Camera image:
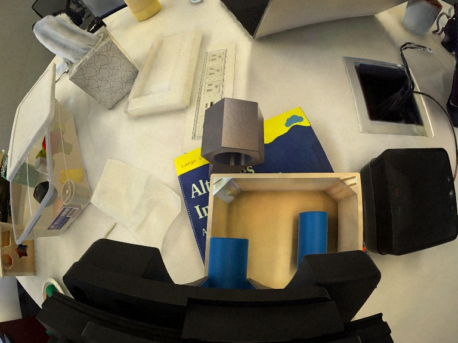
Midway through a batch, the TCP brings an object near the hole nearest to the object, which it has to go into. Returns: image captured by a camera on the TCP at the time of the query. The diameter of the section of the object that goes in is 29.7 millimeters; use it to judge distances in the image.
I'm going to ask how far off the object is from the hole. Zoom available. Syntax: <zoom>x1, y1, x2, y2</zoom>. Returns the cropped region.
<zoom>90, 100, 330, 340</zoom>
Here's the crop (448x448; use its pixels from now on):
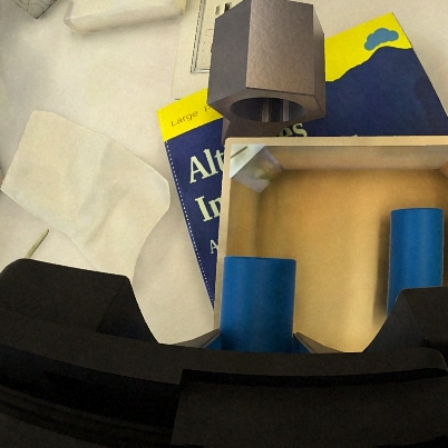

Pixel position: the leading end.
(260, 257)

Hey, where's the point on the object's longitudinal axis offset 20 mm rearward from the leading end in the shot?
(257, 306)

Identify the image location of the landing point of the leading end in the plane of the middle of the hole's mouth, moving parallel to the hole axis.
(266, 109)

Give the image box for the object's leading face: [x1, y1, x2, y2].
[223, 255, 296, 259]

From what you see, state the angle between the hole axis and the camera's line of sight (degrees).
71

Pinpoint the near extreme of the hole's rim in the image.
(268, 97)

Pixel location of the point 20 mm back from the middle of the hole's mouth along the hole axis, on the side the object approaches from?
(265, 155)

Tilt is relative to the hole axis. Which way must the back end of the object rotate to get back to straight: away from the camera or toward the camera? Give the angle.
Away from the camera, 4°

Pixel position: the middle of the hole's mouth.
(267, 110)

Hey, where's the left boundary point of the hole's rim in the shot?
(229, 109)
